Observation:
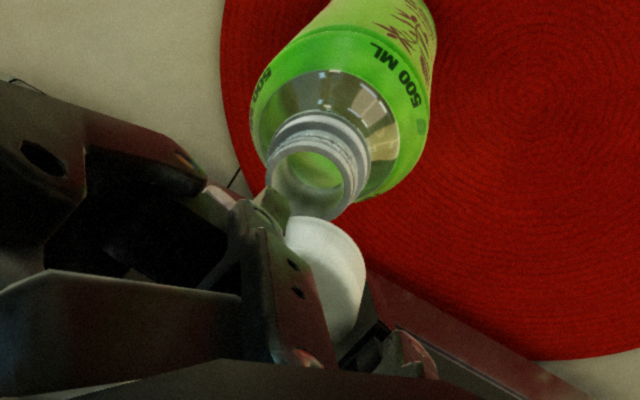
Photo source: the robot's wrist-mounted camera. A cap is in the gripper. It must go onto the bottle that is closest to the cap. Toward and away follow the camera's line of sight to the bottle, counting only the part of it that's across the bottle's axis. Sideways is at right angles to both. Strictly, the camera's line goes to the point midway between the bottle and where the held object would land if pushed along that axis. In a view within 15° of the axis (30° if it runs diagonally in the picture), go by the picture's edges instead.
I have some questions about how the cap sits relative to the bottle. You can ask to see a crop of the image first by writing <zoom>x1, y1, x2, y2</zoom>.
<zoom>220, 100, 490, 370</zoom>
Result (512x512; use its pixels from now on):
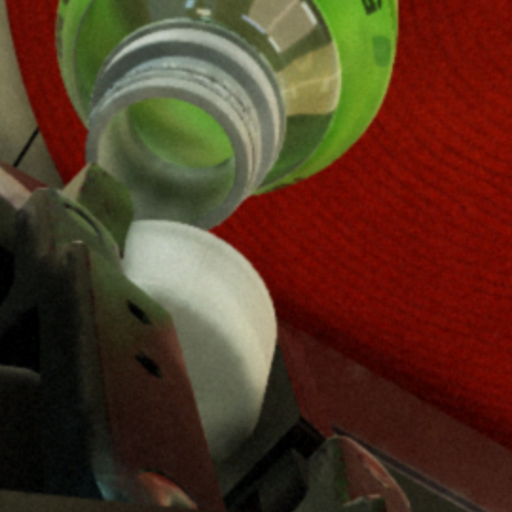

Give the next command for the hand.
Shift the cap 8 mm left and 7 mm closer to the camera. Then slide it straight on.
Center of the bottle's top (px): (166, 163)
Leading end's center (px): (165, 317)
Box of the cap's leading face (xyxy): [56, 215, 277, 410]
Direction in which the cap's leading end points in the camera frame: [0.17, -0.42, 0.89]
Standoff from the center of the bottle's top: 28 mm
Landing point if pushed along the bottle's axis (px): (201, 221)
